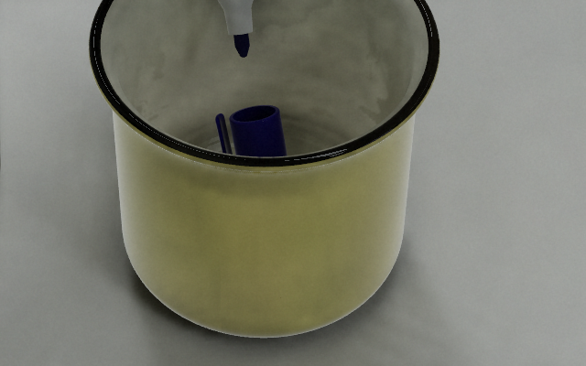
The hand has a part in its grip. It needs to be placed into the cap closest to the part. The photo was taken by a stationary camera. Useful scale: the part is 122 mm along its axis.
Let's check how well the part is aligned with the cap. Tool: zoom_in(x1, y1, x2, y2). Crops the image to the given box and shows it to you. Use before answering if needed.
zoom_in(140, 0, 340, 200)
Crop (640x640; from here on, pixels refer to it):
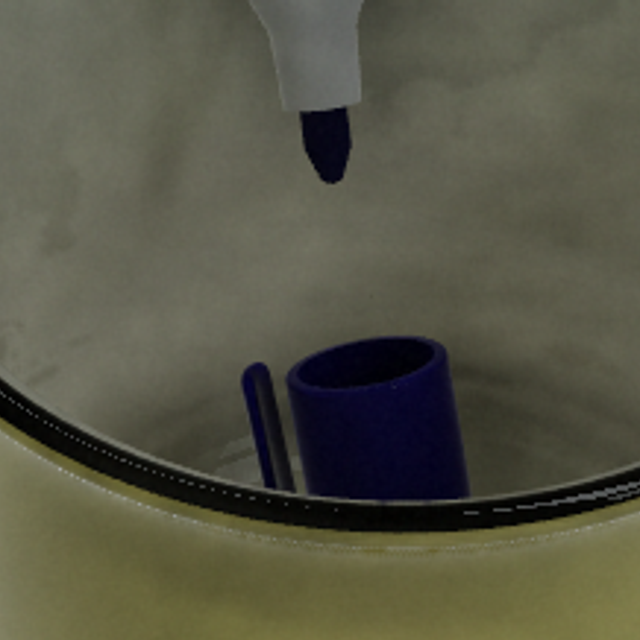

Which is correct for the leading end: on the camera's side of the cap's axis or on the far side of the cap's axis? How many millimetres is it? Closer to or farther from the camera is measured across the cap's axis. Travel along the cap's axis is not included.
Camera's side, 5.2 mm

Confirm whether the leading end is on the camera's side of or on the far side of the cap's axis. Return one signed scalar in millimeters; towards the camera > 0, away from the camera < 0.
5.2
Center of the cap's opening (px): [365, 363]
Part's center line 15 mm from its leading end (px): [312, 23]
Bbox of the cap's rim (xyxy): [297, 339, 434, 388]
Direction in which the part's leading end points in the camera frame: [0.12, 0.96, 0.25]
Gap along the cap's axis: 19.4 mm
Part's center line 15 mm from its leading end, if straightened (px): [304, 28]
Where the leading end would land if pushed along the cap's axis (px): [368, 380]
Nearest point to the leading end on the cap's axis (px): [330, 169]
